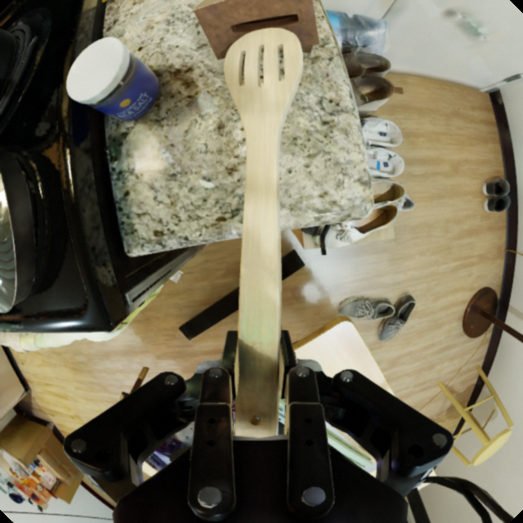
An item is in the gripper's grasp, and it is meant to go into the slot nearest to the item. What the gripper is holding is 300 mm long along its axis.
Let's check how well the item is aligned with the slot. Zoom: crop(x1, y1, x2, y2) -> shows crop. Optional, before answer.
crop(80, 0, 390, 310)
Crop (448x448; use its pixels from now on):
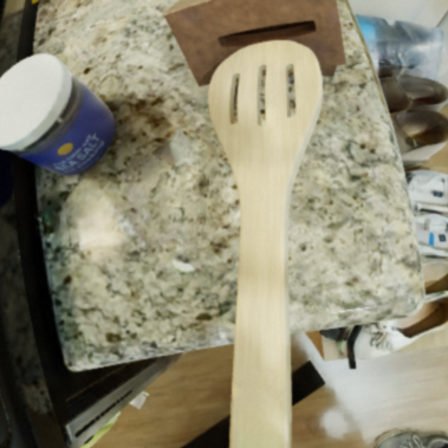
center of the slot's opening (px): (266, 34)
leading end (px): (266, 44)
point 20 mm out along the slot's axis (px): (263, 46)
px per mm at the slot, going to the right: 1.8
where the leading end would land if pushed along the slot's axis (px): (267, 41)
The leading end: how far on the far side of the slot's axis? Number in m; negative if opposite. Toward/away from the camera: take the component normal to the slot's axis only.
0.0048
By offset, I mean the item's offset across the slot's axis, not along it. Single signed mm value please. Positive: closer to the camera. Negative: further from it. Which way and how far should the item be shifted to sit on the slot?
4.8
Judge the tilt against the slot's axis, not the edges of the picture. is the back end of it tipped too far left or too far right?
right
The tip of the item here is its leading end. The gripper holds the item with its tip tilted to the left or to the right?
The tip is tilted to the left.
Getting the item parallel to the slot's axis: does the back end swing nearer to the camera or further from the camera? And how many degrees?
nearer, 11 degrees
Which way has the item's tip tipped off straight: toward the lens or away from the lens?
Toward the lens, by 11°.
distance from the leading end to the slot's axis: 0.0049 m
